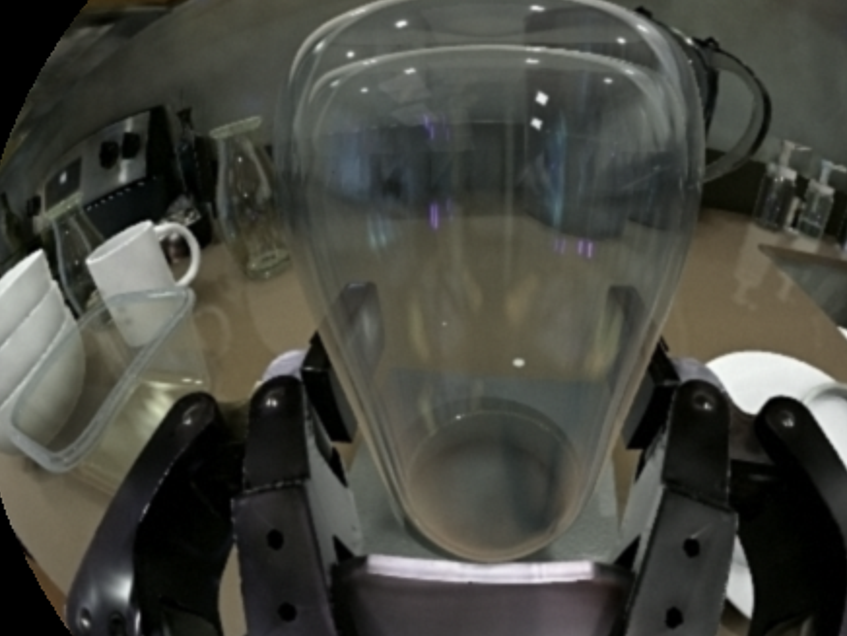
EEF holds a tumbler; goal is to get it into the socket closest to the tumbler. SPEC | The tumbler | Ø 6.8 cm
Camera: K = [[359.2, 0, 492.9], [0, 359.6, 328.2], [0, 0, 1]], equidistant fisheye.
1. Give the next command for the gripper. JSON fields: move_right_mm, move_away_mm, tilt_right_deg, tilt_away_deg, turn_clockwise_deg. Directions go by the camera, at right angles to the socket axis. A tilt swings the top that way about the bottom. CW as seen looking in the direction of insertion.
{"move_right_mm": -3.1, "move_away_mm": 4.6, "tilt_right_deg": 1, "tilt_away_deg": 0, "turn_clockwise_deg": 0}

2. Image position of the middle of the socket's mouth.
[483, 470]

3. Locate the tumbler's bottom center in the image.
[492, 478]

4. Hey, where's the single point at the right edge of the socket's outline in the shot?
[580, 467]

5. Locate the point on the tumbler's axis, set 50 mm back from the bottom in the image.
[491, 384]

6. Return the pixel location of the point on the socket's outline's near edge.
[483, 565]

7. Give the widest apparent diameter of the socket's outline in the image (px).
196 px

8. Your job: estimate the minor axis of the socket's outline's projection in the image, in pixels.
167 px

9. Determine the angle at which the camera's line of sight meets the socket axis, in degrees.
29 degrees

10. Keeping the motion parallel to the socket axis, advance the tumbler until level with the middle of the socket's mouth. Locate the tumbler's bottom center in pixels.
[492, 481]

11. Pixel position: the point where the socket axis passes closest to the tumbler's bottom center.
[483, 467]
